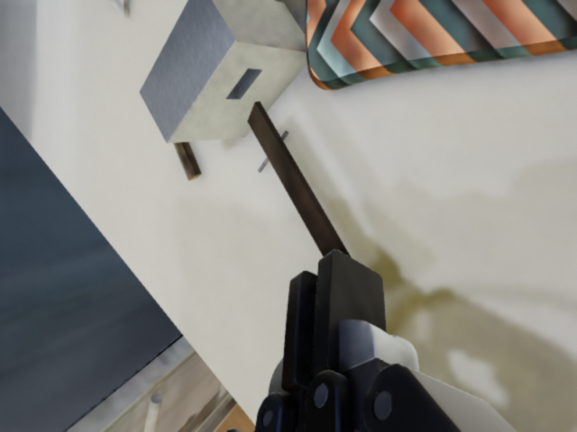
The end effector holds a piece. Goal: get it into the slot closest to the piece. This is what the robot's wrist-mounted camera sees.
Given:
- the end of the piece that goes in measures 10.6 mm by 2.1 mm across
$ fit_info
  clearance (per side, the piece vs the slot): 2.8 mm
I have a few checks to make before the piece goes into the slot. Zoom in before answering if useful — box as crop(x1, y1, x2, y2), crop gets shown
crop(180, 30, 350, 200)
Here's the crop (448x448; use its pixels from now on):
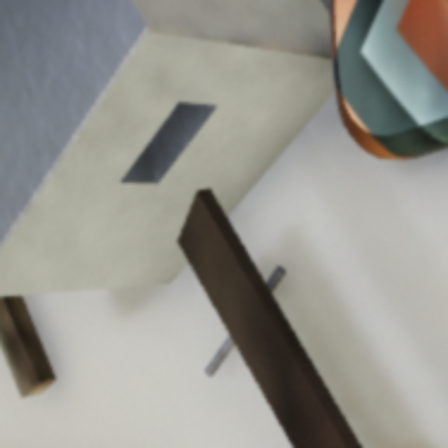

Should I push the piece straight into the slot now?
Not yet. Twist the piece 17.1° clockwise, as seen from its rear end. Move the piece 2 mm to the right. Then push it straight in.

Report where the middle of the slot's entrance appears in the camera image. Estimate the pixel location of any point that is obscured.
(168,144)

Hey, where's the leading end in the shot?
(192,213)

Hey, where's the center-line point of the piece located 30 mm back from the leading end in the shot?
(295,391)

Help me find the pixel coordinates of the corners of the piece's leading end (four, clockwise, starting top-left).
(197,190), (210,188), (187,235), (174,238)

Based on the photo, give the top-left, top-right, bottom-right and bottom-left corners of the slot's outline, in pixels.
(178,102), (218,105), (158,183), (119,183)

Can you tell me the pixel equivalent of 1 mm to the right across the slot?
7.1

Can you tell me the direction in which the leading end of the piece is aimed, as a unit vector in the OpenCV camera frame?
[-0.48, -0.85, 0.23]

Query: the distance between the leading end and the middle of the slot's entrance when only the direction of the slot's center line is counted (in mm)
11 mm

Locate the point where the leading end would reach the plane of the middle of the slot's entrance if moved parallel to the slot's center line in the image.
(156,154)

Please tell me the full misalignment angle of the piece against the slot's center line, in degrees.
1.6°
